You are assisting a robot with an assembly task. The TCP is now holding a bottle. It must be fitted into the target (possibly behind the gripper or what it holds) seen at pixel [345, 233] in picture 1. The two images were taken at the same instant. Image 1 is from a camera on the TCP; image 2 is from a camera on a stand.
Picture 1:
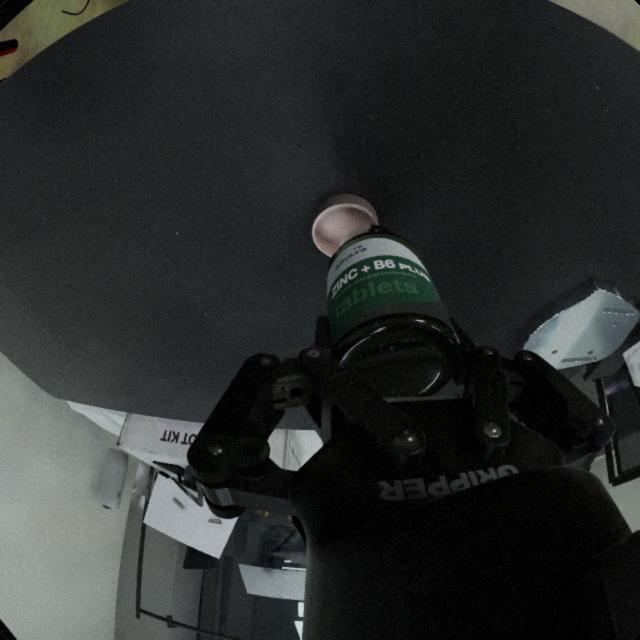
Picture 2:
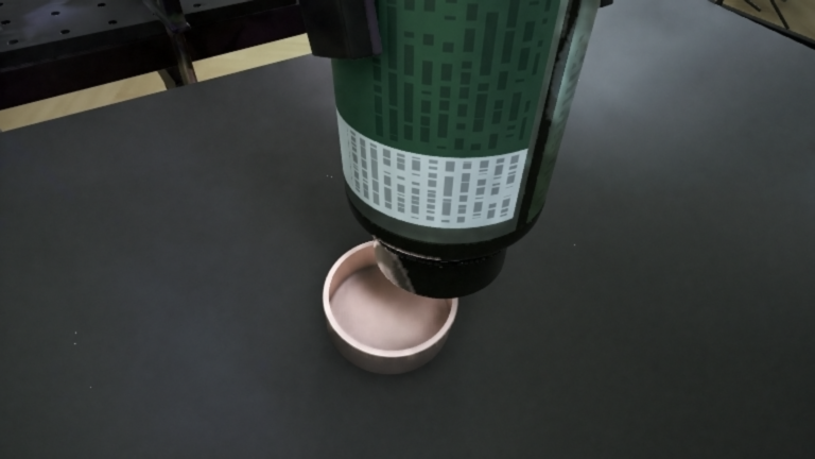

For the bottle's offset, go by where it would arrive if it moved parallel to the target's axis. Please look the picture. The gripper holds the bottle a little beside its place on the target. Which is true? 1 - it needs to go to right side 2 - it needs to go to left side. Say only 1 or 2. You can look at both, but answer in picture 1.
2
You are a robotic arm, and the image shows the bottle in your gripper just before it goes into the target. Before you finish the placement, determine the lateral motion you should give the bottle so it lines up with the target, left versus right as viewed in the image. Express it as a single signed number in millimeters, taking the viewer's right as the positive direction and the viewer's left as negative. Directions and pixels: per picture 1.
-16.8 mm
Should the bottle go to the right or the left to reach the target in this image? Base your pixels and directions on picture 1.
The left
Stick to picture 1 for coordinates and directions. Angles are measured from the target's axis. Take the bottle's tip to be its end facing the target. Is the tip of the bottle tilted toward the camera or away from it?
away
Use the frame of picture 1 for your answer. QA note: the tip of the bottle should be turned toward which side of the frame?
Right
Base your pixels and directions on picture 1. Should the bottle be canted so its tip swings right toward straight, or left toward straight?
Right
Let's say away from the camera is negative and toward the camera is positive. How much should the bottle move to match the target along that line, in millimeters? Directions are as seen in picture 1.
+5.8 mm
